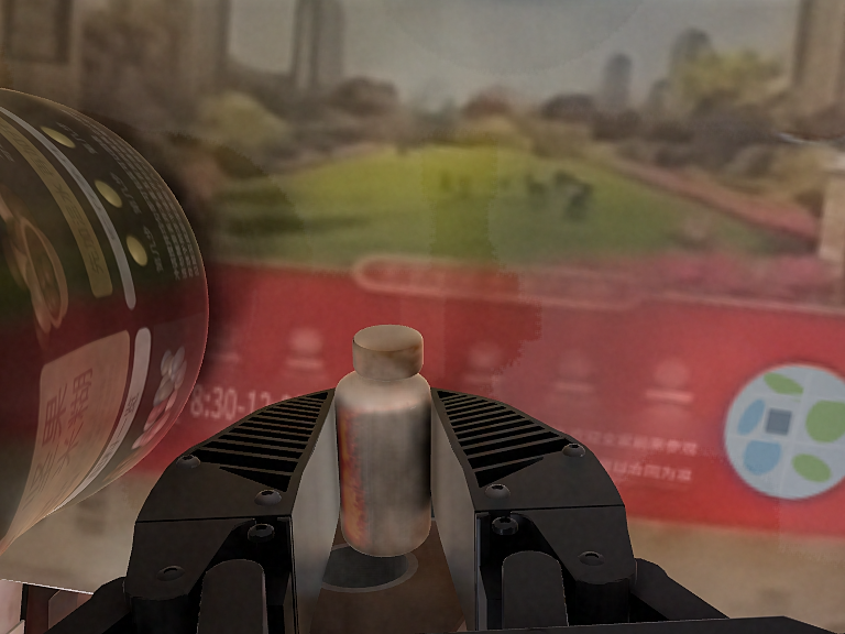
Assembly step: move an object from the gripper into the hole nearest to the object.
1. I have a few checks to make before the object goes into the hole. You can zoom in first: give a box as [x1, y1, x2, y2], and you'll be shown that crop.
[130, 240, 520, 630]
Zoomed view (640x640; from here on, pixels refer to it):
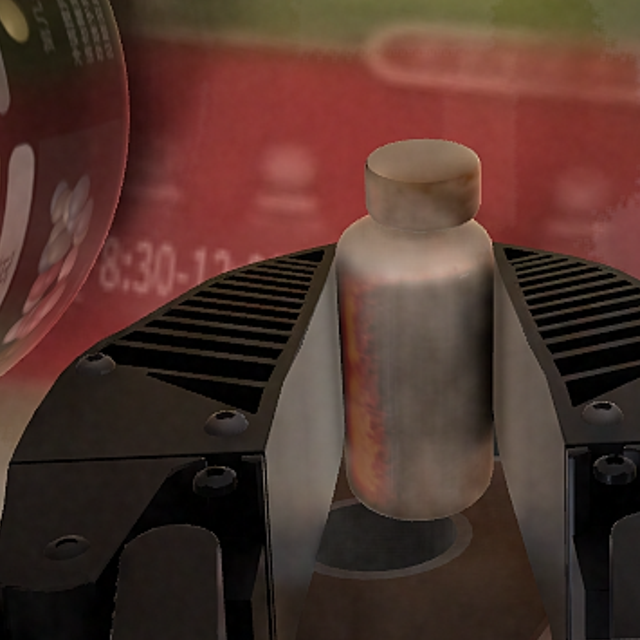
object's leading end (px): [420, 479]
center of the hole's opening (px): [378, 534]
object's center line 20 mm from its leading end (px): [417, 356]
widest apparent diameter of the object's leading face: 145 px
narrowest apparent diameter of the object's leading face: 90 px
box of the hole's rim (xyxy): [299, 501, 457, 571]
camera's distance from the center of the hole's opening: 18.3 cm
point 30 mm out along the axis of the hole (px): [374, 320]
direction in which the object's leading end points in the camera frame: [0.00, 0.93, 0.37]
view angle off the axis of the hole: 65 deg
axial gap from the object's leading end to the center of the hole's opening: 6 mm
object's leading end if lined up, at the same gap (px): [377, 495]
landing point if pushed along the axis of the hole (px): [420, 516]
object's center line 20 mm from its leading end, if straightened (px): [417, 340]
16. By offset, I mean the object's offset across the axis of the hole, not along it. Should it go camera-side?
Yes.
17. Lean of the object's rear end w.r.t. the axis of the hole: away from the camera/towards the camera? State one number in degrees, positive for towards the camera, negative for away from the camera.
14
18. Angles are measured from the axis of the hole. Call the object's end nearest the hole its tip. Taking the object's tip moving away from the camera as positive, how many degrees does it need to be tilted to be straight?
-14°
